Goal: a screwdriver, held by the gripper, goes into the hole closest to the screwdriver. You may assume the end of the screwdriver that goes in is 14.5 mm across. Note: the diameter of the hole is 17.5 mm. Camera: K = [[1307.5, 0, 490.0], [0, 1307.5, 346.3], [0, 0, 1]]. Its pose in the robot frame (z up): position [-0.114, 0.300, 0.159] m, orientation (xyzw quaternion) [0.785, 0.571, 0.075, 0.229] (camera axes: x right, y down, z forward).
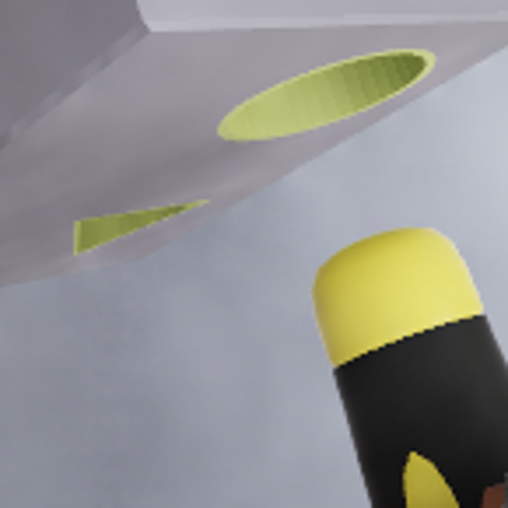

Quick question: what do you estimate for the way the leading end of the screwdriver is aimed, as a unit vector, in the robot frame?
[-0.90, -0.12, -0.43]
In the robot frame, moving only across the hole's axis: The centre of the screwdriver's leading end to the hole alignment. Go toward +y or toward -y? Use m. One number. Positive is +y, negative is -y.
0.0006
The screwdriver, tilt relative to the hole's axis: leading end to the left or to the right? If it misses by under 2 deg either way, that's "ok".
ok
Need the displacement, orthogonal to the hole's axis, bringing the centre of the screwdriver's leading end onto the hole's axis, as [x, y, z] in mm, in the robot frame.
[0.0, 0.6, -0.2]
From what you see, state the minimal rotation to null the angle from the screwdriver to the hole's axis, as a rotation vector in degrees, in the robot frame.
[0, 3, -1]
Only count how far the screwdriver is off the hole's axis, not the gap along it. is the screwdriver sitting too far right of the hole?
no
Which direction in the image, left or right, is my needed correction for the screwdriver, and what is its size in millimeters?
Right, 0.6 mm
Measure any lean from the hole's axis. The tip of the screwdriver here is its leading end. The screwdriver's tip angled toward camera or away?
away
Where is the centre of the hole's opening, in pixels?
(328, 97)
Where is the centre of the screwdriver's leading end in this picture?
(371, 239)
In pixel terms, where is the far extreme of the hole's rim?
(335, 119)
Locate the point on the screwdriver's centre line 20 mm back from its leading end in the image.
(454, 464)
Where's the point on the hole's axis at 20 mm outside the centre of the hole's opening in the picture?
(408, 321)
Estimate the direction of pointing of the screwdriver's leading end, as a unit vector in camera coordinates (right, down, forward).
[-0.35, -0.93, 0.07]
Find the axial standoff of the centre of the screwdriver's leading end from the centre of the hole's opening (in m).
0.0125 m
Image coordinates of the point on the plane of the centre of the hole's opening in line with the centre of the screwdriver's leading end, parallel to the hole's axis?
(320, 99)
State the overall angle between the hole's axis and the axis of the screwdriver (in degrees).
3 deg
